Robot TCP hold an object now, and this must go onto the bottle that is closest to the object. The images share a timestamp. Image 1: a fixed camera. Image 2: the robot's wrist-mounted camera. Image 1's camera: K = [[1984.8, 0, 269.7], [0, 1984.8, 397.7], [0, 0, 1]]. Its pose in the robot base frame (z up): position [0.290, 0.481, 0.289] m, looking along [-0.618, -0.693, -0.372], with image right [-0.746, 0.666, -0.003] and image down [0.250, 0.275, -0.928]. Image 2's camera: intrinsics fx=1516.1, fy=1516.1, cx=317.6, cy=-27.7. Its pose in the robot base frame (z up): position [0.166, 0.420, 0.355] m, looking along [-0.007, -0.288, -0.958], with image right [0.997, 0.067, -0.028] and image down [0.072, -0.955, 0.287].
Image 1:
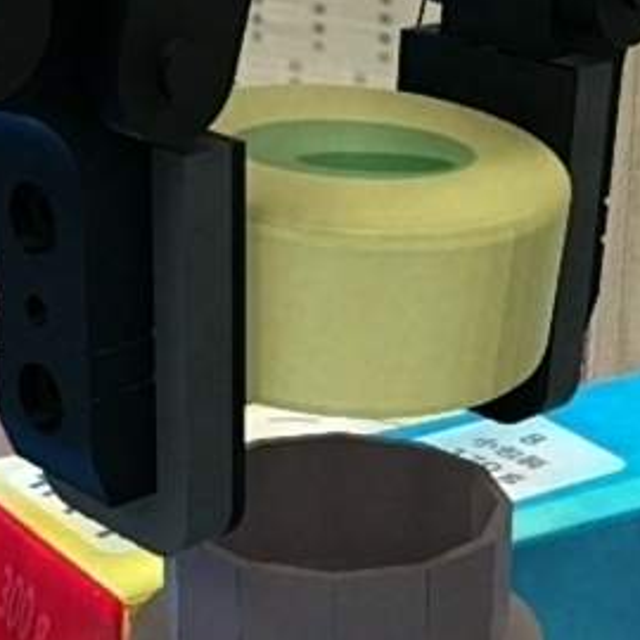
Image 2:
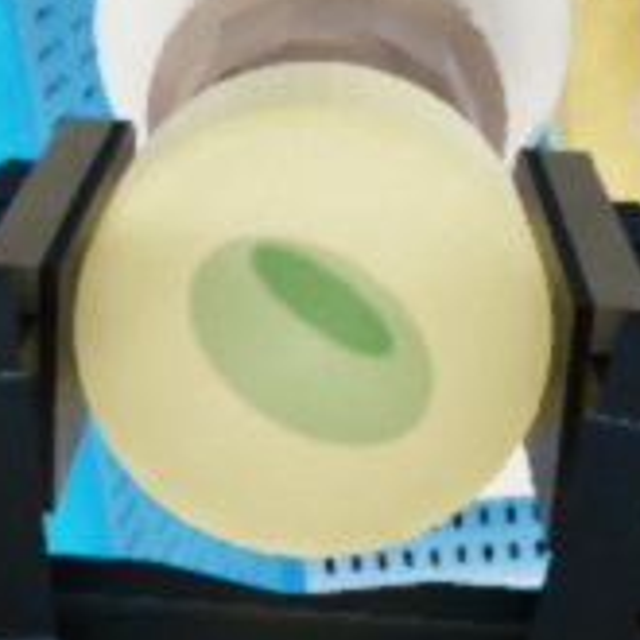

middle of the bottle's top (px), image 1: (335, 499)
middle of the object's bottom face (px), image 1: (334, 326)
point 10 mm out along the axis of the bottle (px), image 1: (336, 405)
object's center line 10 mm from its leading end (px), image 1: (344, 229)
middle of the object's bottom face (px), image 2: (317, 264)
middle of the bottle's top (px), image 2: (323, 180)
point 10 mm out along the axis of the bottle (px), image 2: (321, 222)
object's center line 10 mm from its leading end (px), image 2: (314, 305)
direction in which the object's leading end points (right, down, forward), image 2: [0.02, -0.17, 0.99]
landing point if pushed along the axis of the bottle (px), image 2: (321, 185)
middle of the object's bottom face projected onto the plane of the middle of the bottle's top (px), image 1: (332, 497)
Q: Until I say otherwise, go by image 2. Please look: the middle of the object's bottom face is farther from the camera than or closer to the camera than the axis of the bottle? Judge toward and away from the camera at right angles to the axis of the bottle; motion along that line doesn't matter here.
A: farther
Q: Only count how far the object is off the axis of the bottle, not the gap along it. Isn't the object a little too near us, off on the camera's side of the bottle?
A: No
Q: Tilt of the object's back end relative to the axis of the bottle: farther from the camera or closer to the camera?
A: closer
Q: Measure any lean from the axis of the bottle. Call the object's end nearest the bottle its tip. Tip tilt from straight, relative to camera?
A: 7° away from the camera.
